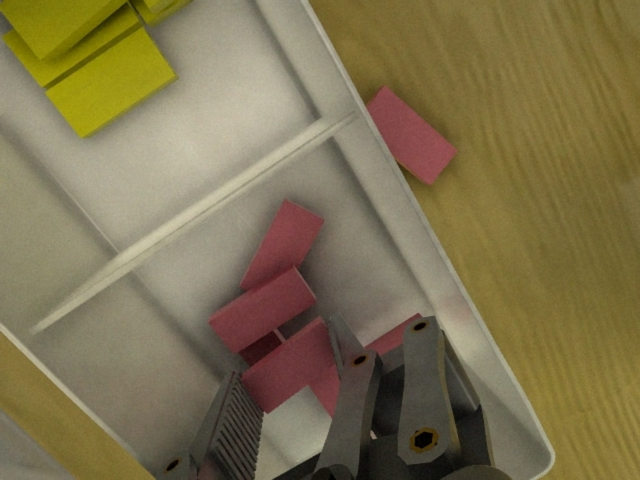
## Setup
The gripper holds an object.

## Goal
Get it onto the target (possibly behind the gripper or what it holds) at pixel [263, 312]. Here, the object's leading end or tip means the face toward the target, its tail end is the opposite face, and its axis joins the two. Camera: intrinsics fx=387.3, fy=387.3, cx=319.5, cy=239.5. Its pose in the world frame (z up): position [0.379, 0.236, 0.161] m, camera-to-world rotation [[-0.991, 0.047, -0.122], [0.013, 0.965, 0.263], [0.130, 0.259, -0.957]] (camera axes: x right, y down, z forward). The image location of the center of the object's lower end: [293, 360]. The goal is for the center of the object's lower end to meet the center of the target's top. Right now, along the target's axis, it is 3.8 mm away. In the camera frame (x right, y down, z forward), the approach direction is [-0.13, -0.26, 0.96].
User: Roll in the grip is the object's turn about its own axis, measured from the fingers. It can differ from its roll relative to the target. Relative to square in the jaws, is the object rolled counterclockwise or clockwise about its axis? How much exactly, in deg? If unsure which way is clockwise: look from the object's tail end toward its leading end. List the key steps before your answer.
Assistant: Across its leading end, its midline runs from [254, 390] to [332, 331]
Square in the fingers, that would run from [250, 385] to [336, 336]
So it's rolled about 8° counterclockwise
Final answer: 8 deg counterclockwise

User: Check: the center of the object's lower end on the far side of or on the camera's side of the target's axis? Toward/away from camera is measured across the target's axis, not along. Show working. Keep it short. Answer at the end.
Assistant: Leading end at [293, 360], target at [263, 312]
Gap along the axis ≈ 3.8 mm
Pushed straight on, it lands at [292, 356]
Its miss has a component of 46.4 px away from the camera
Scale that way ≈ 1.97 px/mm
Offset = 46.4 / 1.97 = 23.6 mm
Final answer: Far side

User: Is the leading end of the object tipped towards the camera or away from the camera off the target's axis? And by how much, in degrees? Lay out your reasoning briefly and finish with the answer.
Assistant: If it were straight, the object would be seen about 33° from end-on
It's seen about 28° from end-on
Its tail end leans 33 - 28 = 5° towards the camera, so its leading end points away from the camera
Final answer: 5 deg away

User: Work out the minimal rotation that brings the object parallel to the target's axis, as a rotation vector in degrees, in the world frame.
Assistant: [-4, -2, 0]

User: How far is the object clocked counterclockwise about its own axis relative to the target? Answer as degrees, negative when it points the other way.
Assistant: +5

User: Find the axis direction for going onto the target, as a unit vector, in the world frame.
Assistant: [0.00, 0.00, -1.00]

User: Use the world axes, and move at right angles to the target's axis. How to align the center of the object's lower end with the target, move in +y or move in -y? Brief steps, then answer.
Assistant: Move right ≈ -12.3 mm, along [-1.00, -0.01, 0.00]
Move away from the camera ≈ -23.5 mm, along [-0.01, 1.00, 0.00]
y: -12.3 × -0.01 + -23.5 × 1.0 = -23.4 mm
Final answer: -y

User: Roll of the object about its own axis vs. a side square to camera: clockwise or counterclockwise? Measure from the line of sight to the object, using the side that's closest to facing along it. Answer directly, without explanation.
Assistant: Counterclockwise

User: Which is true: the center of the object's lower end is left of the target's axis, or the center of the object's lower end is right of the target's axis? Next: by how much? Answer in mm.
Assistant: 12.3 mm right

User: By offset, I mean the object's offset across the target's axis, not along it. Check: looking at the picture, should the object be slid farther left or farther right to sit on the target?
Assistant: Farther left
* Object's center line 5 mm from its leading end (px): [293, 366]
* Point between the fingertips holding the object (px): [294, 365]
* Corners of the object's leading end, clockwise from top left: [240, 374], [319, 315], [345, 347], [267, 405]
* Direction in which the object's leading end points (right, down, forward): [-0.09, -0.19, 0.98]
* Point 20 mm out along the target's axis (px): [262, 334]
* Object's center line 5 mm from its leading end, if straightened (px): [294, 367]
